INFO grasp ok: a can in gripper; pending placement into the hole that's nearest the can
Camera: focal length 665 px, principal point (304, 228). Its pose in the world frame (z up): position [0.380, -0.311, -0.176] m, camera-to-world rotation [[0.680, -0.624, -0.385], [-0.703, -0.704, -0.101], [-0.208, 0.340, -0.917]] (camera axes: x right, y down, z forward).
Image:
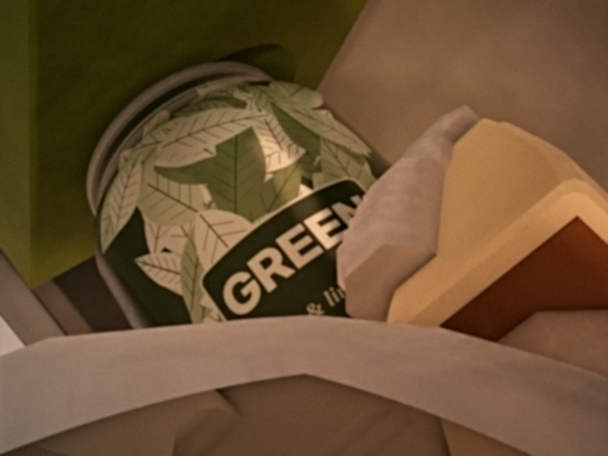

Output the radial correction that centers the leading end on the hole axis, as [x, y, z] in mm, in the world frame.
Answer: [-4.8, -5.6, -19.6]
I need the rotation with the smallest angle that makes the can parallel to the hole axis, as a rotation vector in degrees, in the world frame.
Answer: [17, -2, -8]
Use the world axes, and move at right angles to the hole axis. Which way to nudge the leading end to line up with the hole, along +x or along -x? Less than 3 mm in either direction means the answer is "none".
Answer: -x
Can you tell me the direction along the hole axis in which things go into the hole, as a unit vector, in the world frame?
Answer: [0.00, 0.96, -0.27]
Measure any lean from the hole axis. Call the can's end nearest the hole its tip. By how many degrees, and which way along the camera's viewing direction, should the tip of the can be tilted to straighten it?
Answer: 19° toward the camera
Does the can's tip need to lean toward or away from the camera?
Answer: It needs to lean toward the camera.
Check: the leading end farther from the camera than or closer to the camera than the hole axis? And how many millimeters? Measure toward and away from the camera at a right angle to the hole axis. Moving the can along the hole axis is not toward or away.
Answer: 20.5 mm closer
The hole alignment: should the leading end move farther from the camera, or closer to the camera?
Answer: farther
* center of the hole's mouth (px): (198, 136)
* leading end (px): (191, 155)
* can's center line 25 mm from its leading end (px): (245, 223)
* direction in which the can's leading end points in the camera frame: [-0.57, -0.68, 0.47]
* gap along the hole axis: 10.4 mm
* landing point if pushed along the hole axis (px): (166, 123)
